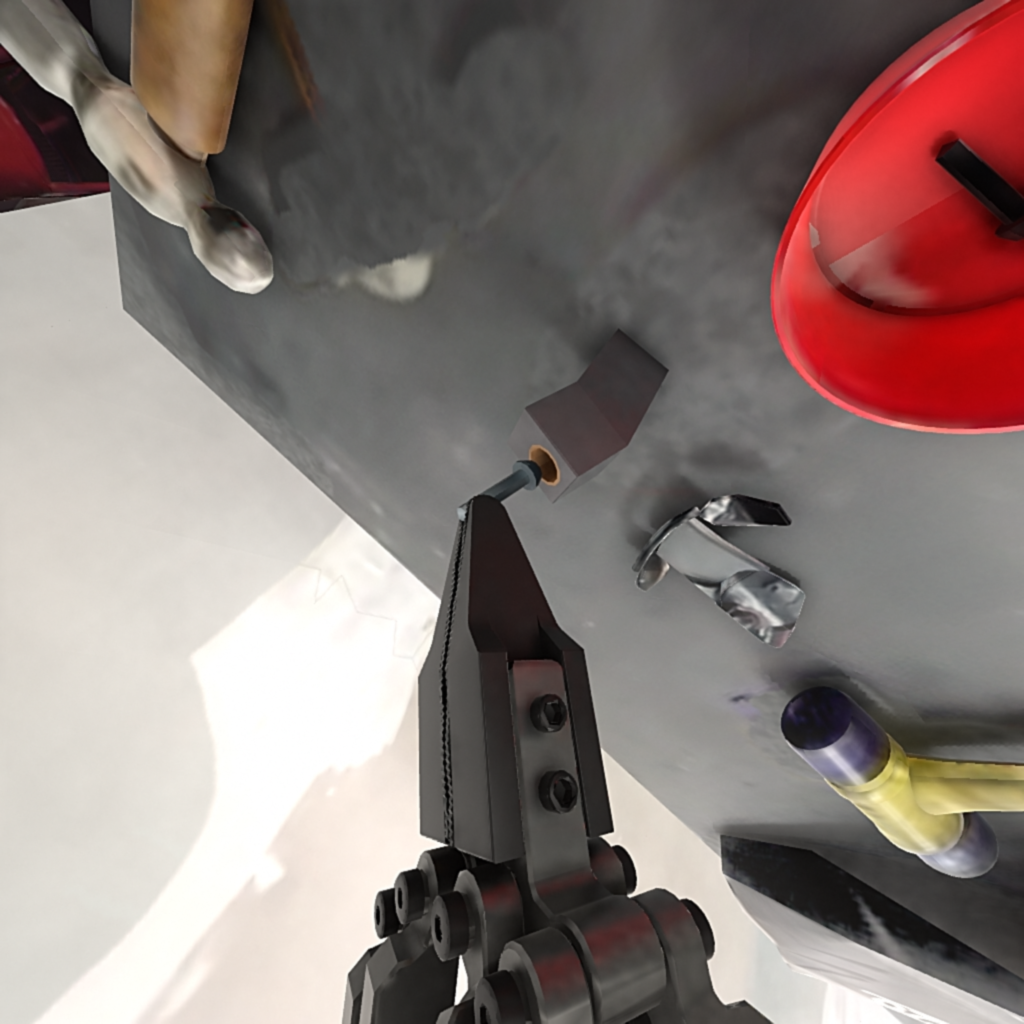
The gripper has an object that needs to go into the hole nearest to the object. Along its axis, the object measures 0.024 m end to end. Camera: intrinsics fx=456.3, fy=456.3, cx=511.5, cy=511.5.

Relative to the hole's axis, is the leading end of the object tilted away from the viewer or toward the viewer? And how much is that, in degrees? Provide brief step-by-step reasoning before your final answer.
Leading end at (535, 469)
20 mm back along its center line: (471, 510)
If it were straight, that would be at (465, 509)
The difference has a component of 4.1 px toward the viewer
At about 1.69 px/mm, that's 4.1 / 1.69 = 2.4 mm
Its tail end leans asin(2.4 / 20) = 7° that way, so its leading end points away from the viewer
So: Away, 7 degrees
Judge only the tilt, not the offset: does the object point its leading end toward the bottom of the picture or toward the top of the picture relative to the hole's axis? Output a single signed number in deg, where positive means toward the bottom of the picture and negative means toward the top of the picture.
-2
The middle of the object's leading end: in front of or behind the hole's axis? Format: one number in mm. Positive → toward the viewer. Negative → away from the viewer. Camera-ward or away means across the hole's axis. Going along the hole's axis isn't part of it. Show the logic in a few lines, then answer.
Leading end at (535, 469), hole at (543, 465)
Gap along the axis ≈ 6.0 mm
Pushed straight in, it lands at (553, 458)
Its miss has a component of 11.8 px toward the viewer
Scale that way ≈ 2.22 px/mm
Offset = 11.8 / 2.22 = 5.3 mm
So: 5.3
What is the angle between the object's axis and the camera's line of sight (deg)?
52 degrees
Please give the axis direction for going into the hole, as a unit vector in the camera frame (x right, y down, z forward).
[0.77, -0.47, 0.43]
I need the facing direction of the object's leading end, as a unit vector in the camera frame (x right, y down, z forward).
[0.69, -0.48, 0.54]
